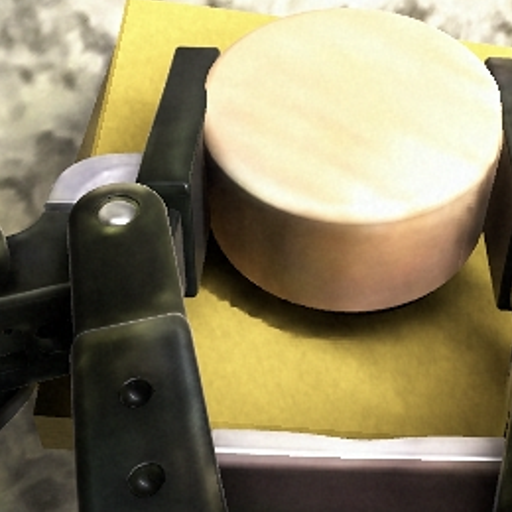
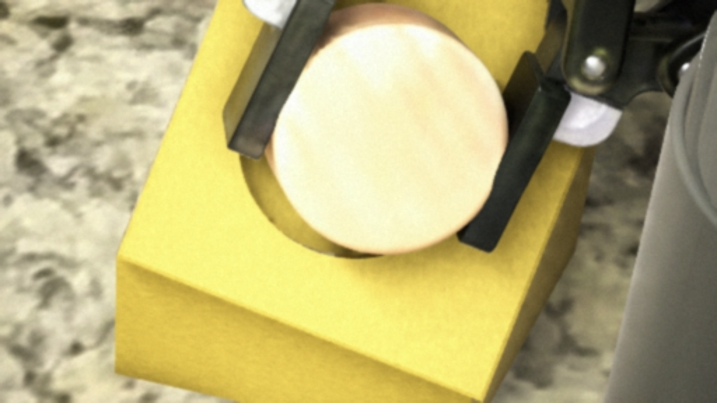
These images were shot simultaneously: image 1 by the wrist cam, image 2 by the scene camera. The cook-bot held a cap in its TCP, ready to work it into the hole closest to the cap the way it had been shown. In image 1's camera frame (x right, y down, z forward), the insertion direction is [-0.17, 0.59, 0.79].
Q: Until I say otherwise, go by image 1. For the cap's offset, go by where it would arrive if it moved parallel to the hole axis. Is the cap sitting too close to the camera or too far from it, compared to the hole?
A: Too close
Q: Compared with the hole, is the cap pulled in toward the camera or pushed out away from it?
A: Pulled in
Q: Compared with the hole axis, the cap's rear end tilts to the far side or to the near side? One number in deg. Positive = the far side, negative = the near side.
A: 7
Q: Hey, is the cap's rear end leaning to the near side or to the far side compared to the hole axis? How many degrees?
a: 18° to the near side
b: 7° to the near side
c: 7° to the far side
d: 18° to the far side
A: c
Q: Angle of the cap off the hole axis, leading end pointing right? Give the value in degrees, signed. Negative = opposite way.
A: 11
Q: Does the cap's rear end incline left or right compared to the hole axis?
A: left
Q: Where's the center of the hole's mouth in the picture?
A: (343, 188)
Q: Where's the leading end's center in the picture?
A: (346, 196)
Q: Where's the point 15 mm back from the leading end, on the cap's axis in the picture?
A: (349, 133)
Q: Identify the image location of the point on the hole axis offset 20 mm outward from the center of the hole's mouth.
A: (365, 123)
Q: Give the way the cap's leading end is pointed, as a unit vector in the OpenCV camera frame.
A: [-0.03, 0.72, 0.69]
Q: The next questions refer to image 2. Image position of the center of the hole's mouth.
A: (356, 140)
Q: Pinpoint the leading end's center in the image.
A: (373, 115)
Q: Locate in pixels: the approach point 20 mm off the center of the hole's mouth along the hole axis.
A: (365, 143)
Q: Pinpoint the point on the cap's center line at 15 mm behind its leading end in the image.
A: (386, 132)
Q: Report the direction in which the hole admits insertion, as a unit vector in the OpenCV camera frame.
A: [-0.09, -0.05, 0.99]
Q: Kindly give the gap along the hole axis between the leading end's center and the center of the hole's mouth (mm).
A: 6.7
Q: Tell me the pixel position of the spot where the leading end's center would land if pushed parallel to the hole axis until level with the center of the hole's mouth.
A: (370, 115)
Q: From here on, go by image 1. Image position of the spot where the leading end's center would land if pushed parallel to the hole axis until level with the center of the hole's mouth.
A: (339, 216)
